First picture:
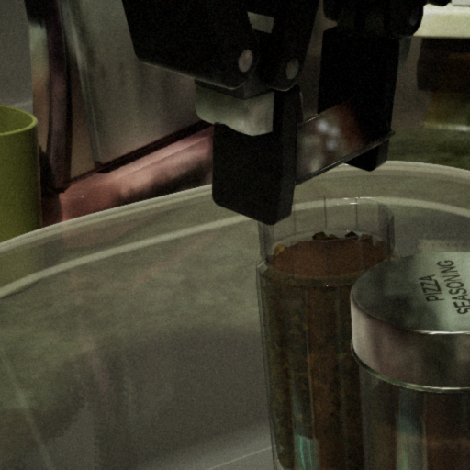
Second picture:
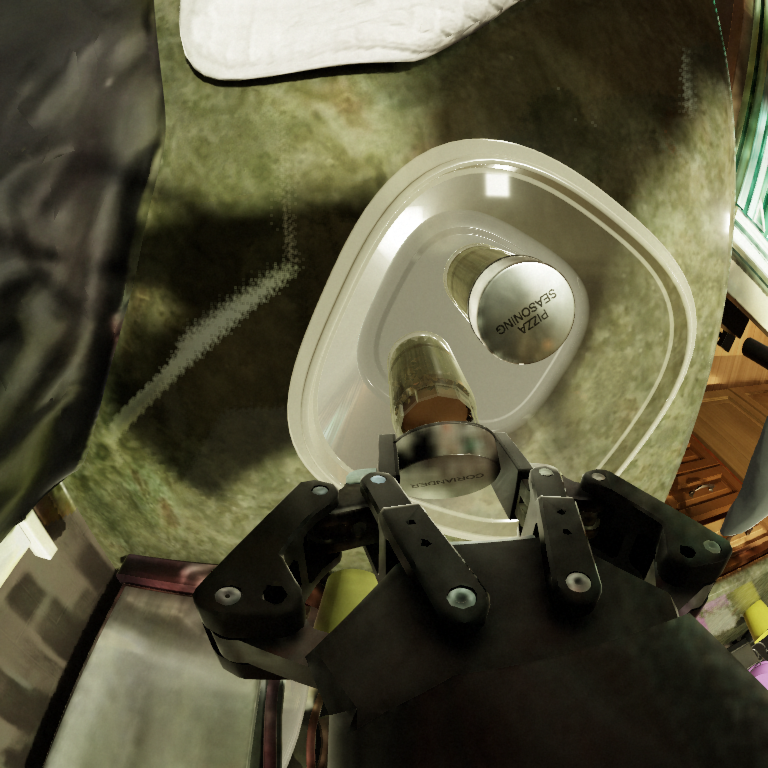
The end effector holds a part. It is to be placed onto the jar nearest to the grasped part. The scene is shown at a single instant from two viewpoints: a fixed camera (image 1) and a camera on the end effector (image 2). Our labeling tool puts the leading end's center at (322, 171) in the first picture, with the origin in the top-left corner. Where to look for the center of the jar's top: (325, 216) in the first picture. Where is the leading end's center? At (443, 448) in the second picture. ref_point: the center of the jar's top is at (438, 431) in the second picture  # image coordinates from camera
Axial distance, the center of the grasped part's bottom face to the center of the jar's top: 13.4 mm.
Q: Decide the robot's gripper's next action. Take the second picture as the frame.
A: Tilt the part's back end 7° right and 26° towards the camera, pivoting on its leading end. Then guide it straight on.

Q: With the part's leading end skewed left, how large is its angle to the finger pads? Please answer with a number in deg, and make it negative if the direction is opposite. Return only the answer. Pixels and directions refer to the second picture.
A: 0
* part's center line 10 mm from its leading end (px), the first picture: (306, 138)
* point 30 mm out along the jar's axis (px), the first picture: (318, 112)
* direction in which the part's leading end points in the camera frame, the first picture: [0.43, 0.90, 0.05]
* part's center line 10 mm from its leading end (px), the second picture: (445, 470)
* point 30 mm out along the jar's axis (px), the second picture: (449, 473)
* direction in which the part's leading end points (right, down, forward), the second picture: [-0.01, -0.79, 0.62]
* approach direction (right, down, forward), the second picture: [-0.02, -0.43, 0.90]
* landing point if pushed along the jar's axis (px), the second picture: (438, 431)
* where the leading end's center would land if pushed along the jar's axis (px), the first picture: (325, 216)

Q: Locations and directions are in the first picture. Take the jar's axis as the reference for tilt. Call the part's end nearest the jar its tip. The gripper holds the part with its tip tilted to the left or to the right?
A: The tip is tilted to the right.

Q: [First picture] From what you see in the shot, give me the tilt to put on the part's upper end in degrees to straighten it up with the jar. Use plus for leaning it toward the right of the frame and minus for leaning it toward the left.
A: 22°

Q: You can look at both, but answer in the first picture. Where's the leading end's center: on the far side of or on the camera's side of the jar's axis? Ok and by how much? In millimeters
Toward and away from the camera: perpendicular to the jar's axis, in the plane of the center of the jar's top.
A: 0 mm
